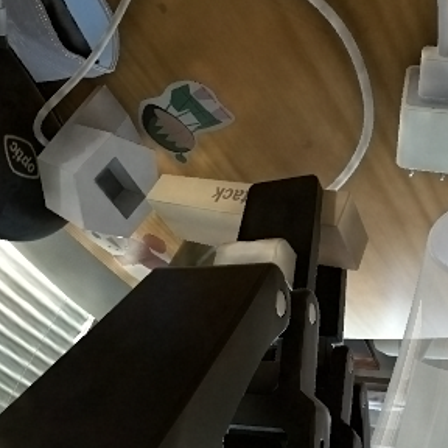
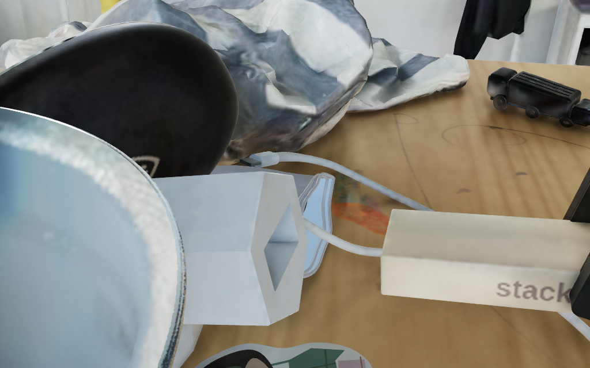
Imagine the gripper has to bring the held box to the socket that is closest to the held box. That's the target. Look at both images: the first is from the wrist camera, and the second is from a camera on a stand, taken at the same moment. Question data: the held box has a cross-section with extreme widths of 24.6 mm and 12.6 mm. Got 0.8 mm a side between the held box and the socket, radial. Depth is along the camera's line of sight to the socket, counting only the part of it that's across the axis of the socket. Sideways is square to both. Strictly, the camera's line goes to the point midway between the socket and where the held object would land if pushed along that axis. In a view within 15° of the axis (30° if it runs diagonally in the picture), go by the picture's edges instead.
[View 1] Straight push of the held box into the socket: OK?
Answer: No. Swing the held box's rear end 7° toward the bottom of the picture and 2° toward the viewer, pivoting on its leading end. Move the held box 2.0 mm toward the viewer. Then push it straight in.
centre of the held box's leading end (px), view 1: (169, 206)
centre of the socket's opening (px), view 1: (120, 188)
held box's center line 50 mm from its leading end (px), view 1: (281, 224)
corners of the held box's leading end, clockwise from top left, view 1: (162, 173), (192, 214), (177, 238), (144, 198)
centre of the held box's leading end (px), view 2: (386, 249)
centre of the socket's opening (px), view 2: (282, 245)
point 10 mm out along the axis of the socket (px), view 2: (315, 244)
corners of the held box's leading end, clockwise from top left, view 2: (391, 207), (391, 244), (380, 295), (380, 255)
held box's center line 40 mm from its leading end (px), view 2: (540, 262)
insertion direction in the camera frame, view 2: [-0.94, 0.05, 0.33]
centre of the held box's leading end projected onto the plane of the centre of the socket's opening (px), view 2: (281, 251)
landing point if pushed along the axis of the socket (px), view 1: (124, 189)
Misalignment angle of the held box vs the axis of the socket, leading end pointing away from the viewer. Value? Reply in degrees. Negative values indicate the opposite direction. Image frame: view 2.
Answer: -5
